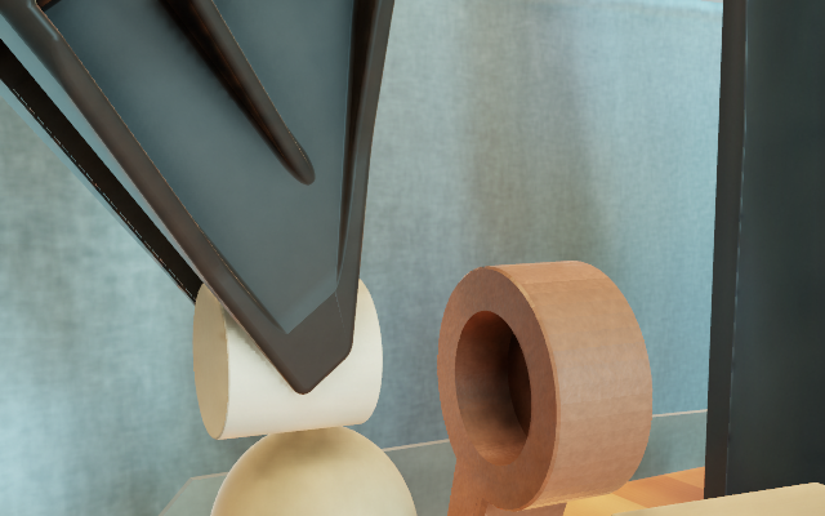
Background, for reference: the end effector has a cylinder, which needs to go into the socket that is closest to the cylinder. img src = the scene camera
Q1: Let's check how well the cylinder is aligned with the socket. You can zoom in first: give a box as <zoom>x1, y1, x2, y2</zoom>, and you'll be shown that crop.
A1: <zoom>210, 26, 700, 516</zoom>
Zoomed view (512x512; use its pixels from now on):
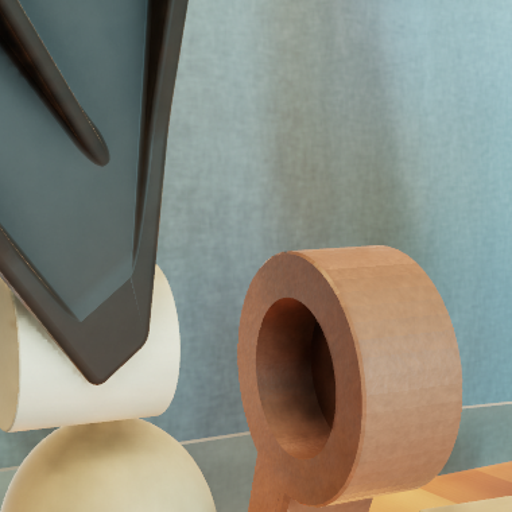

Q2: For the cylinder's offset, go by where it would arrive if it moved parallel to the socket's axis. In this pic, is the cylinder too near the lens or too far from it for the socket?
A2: Too near

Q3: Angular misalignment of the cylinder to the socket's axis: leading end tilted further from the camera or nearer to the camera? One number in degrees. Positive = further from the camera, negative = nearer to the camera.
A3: -0.2

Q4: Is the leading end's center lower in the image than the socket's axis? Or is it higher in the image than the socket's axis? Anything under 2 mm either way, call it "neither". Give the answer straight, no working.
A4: Higher

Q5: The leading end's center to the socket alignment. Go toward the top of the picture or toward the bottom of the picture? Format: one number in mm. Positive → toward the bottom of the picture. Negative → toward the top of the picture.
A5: 11

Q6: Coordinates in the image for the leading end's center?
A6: (150, 337)

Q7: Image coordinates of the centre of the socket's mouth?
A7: (293, 378)

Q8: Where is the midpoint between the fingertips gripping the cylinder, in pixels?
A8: (93, 347)

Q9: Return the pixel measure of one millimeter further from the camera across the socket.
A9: 2.4

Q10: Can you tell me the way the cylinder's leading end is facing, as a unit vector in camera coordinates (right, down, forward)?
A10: [0.91, -0.03, 0.41]

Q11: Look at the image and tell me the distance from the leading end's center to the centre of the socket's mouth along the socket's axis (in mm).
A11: 32

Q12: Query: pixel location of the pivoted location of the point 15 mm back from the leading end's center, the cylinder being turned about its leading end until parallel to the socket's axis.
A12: (72, 344)

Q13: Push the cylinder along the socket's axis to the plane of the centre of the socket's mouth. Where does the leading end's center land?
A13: (302, 322)
